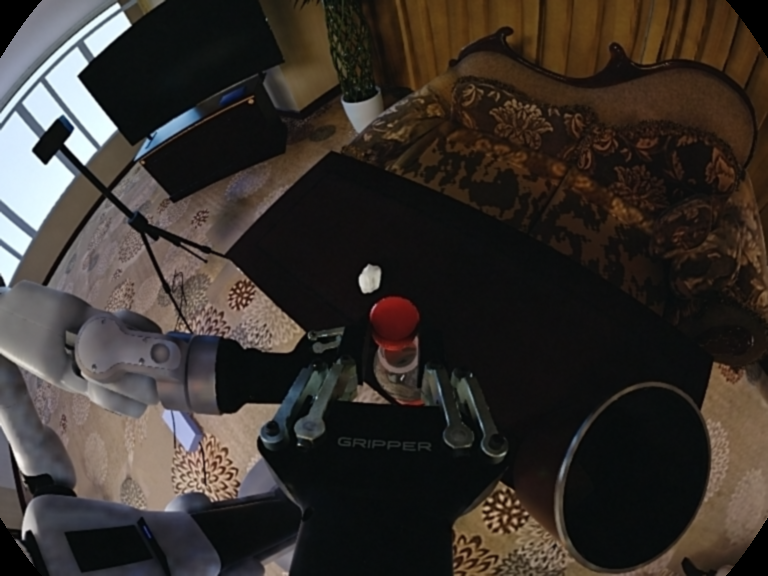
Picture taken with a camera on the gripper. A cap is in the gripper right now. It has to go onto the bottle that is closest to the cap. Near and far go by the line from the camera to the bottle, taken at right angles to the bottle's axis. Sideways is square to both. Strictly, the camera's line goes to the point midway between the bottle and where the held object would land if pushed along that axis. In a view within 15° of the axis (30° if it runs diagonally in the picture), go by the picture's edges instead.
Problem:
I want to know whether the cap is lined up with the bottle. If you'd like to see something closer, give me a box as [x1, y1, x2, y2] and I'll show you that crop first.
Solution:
[320, 270, 440, 390]
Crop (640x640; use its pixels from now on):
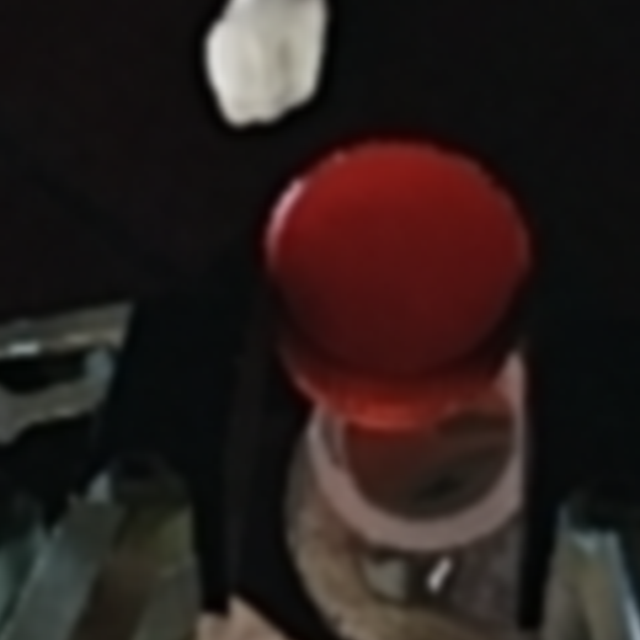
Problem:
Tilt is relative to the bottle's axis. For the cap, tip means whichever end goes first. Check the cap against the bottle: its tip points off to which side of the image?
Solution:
Left
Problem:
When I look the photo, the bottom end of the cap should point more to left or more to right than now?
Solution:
right
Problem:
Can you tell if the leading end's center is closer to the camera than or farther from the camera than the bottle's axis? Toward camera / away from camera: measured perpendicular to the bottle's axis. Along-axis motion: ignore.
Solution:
farther
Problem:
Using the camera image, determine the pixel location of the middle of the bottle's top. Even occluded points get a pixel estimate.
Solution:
x=425, y=432
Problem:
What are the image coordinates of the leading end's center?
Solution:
x=395, y=307
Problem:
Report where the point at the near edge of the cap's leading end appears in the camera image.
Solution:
x=452, y=416
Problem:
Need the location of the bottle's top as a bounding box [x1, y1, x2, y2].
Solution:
[311, 322, 542, 546]
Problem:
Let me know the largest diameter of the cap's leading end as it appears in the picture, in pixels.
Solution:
251
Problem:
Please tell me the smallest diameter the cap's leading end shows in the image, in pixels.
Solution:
235
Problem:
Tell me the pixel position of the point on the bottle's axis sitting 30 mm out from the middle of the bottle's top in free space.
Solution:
x=388, y=366
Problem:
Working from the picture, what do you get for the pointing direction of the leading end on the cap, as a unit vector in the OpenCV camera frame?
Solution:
[0.02, 0.45, 0.89]
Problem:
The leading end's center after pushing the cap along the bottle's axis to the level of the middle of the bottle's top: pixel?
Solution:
x=432, y=381
